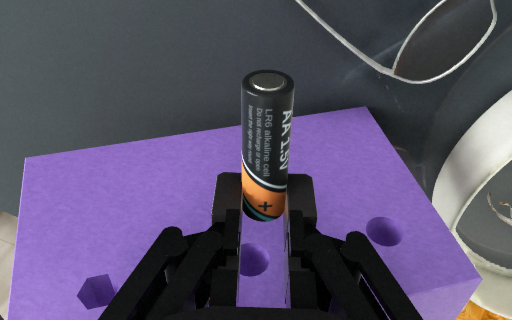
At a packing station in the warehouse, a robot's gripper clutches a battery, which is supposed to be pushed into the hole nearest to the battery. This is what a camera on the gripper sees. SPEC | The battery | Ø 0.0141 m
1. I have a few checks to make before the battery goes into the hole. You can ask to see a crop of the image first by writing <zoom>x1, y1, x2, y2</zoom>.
<zoom>140, 40, 390, 290</zoom>
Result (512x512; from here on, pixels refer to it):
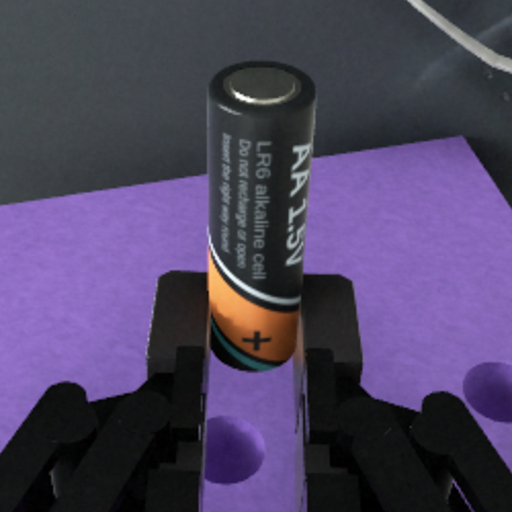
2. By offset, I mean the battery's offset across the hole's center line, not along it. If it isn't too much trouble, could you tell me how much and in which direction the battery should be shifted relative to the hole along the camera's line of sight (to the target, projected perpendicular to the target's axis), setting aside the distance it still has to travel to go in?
3.0 mm away from the camera
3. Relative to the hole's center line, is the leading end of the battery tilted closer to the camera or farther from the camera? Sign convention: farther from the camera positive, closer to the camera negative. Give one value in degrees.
-5.1
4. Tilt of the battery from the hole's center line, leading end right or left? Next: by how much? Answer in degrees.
Right, 0.7°
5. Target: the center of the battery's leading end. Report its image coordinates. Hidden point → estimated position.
(252, 347)
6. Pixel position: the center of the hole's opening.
(225, 449)
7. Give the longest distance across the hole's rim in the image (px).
80 px
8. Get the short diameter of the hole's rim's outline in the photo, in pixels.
68 px
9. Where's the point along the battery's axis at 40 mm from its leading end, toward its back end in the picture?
(260, 137)
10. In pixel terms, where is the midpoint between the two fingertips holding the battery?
(253, 294)
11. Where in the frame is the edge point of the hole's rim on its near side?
(223, 484)
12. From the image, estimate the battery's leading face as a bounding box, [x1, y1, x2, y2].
[211, 319, 294, 378]
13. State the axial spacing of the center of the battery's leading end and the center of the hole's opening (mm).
33.7 mm
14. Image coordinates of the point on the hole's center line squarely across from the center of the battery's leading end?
(228, 332)
